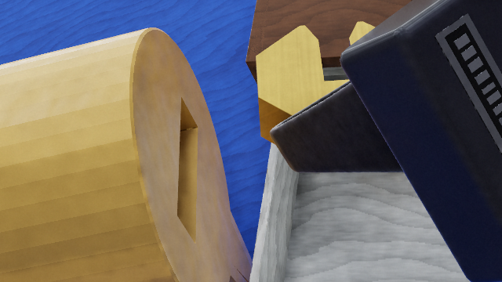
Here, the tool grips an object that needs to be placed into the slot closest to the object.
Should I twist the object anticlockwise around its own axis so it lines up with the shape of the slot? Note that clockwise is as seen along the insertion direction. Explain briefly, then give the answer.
Across its leading end, its midline runs from [256, 75] to [259, 115]
Matched to the slot, that would run from [256, 78] to [259, 113]
So it's rolled about 8° clockwise
Final answer: yes
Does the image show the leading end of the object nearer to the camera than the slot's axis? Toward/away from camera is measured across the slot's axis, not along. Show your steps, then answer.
Leading end at [258, 95], slot at [188, 168]
Gap along the axis ≈ 29.6 mm
Pushed straight in, it lands at [156, 118]
Its miss has a component of 20.2 px nearer to the camera
Scale that way ≈ 1.01 px/mm
Offset = 20.2 / 1.01 = 20.0 mm
Final answer: yes
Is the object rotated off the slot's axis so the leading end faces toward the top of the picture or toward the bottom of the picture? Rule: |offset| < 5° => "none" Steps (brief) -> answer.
Leading end at [258, 95]
10 mm back along its center line: [294, 93]
If it were straight, that would be at [293, 87]
The difference has a component of 5.5 px toward the bottom of the picture
At about 3.69 px/mm, that's 5.5 / 3.69 = 1.5 mm
Its tail end leans asin(1.5 / 10) = 9° that way, so its leading end points toward the top of the picture
Final answer: up
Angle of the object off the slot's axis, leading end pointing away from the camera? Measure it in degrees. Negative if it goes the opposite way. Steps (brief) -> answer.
If it were straight, the object would be seen about 79° from end-on
It's seen about 90° from end-on
Its tail end leans 90 - 79 = 11° further from the camera, so its leading end points nearer to the camera
Final answer: -11
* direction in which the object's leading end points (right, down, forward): [-1.00, 0.07, 0.02]
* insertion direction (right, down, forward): [-0.95, 0.21, 0.21]
